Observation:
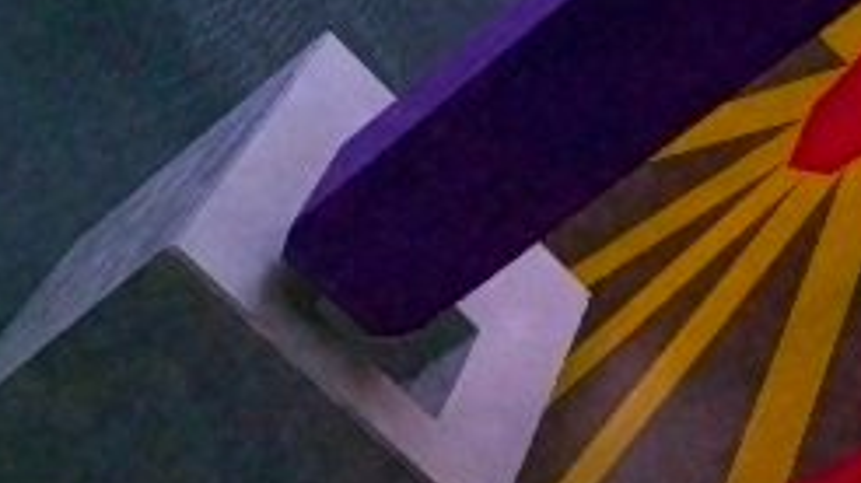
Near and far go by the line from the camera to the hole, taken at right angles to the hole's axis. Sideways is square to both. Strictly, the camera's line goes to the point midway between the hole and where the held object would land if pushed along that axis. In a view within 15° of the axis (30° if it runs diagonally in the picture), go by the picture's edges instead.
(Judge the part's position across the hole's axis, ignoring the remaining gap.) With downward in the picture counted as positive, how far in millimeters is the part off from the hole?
-5.9 mm
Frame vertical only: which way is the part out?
Toward the top
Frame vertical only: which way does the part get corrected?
Toward the bottom
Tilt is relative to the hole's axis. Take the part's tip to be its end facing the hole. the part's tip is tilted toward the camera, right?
no
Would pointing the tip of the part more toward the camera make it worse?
No
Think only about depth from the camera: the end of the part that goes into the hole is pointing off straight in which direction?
Away from the camera
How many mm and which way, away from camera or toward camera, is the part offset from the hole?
5.6 mm toward the camera.
